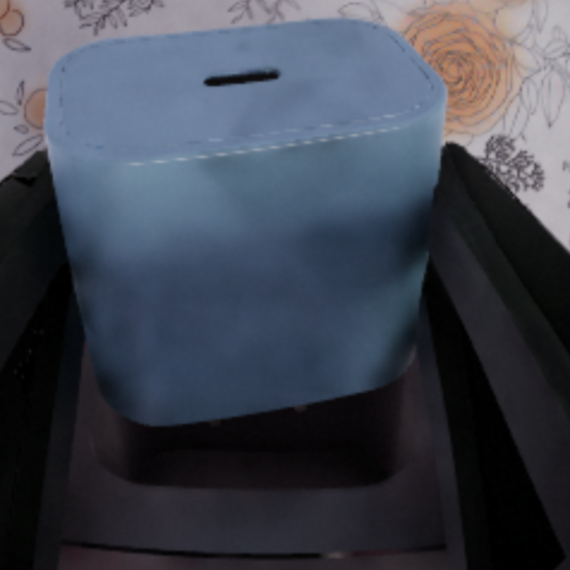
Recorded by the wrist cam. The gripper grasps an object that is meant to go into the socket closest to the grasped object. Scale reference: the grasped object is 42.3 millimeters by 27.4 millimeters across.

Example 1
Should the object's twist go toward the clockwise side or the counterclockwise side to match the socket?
clockwise
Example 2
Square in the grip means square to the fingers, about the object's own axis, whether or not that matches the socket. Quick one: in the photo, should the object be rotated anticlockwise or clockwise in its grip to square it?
It should be rotated clockwise in its grip.
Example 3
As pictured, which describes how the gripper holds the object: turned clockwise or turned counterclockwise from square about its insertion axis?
It's held turned counterclockwise from square.
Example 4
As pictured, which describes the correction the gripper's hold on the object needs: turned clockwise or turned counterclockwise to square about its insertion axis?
It needs to be turned clockwise.
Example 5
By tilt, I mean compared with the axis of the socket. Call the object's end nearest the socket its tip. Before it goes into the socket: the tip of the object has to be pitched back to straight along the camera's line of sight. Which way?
Toward the lens
